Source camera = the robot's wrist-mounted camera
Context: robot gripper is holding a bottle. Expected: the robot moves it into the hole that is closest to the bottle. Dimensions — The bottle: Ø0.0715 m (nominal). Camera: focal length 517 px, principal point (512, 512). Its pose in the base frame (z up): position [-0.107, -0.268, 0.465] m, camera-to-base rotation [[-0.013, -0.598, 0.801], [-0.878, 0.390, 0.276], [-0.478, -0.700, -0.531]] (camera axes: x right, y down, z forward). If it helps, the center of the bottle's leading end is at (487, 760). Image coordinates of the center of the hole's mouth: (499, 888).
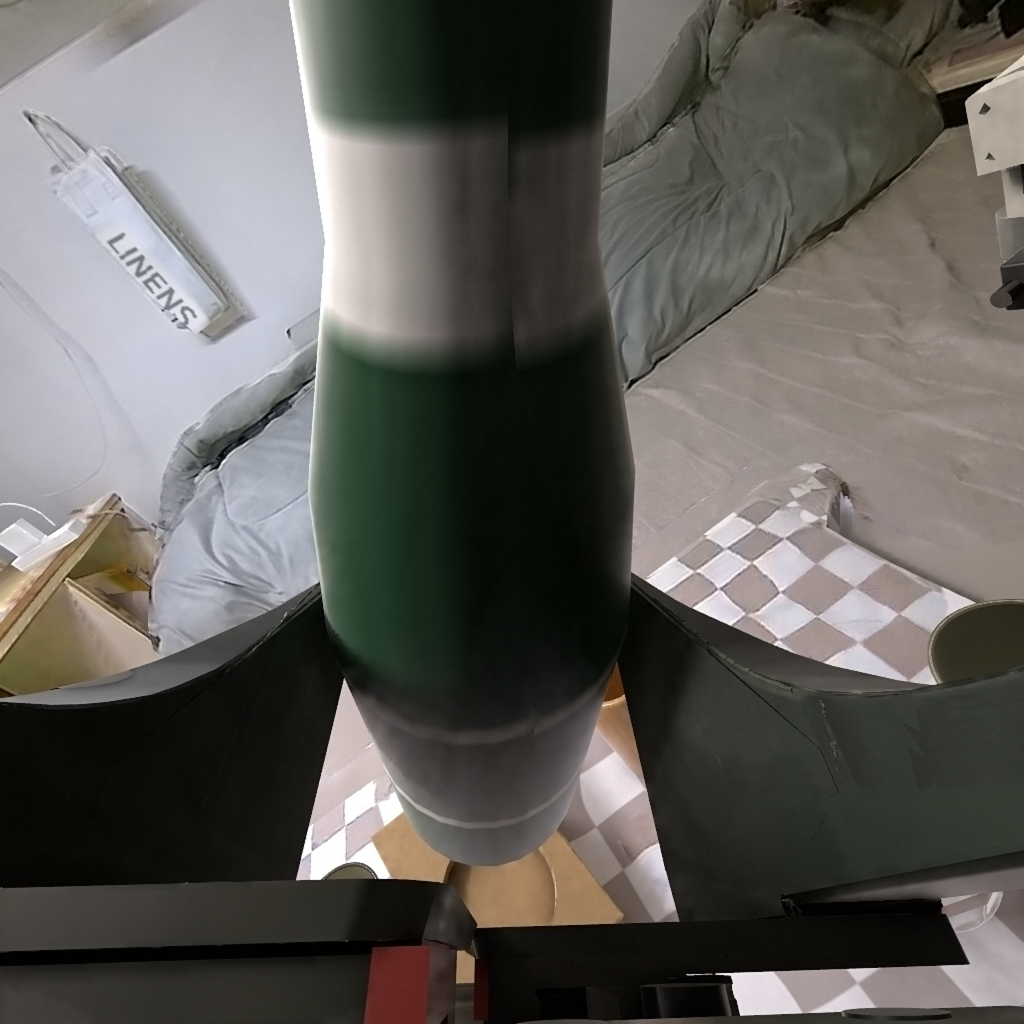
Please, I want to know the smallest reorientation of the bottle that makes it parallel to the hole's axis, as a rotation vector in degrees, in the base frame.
[-2, 3, 1]
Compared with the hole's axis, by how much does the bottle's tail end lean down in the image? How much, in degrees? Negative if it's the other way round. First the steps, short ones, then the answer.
Leading end at (487, 760)
50 mm back along its center line: (485, 705)
If it were straight, that would be at (481, 698)
The difference has a component of 7.4 px down in the image
At about 2.81 px/mm, that's 7.4 / 2.81 = 2.6 mm
Its tail end leans asin(2.6 / 50) = 3° that way, so its leading end points up in the image
Final answer: 3
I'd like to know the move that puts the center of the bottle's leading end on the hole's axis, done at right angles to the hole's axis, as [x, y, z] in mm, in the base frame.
[-4.4, 0.6, -0.2]
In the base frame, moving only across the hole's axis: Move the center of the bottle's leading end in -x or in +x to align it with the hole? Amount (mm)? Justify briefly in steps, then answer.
Move right ≈ -0.4 mm, along [-0.01, -0.88, -0.47]
Move down in the image ≈ 4.4 mm, along [-1.00, 0.06, -0.08]
x: -0.4 × -0.01 + 4.4 × -1.0 = -4.4 mm
Final answer: -x, 4.4 mm
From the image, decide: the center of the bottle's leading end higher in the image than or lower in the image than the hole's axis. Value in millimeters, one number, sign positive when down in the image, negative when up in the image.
-4.4
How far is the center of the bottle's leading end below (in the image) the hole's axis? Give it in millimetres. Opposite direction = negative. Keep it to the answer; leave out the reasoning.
-4.4
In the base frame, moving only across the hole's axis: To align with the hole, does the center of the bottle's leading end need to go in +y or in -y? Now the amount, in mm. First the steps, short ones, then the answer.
Move right ≈ -0.4 mm, along [-0.01, -0.88, -0.47]
Move down in the image ≈ 4.4 mm, along [-1.00, 0.06, -0.08]
y: -0.4 × -0.88 + 4.4 × 0.06 = 0.6 mm
Final answer: +y, 0.6 mm
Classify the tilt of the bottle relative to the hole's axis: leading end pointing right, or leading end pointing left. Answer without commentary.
left
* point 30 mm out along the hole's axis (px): (497, 876)
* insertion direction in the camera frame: [0.01, 0.74, 0.67]
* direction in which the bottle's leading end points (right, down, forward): [-0.02, 0.70, 0.71]
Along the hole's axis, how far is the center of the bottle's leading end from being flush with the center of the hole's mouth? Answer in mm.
Hard to tell from nearly end-on: roughly 160 to 202 mm. A look from the side would settle it.
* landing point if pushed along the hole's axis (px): (500, 880)
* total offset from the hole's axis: 4.5 mm
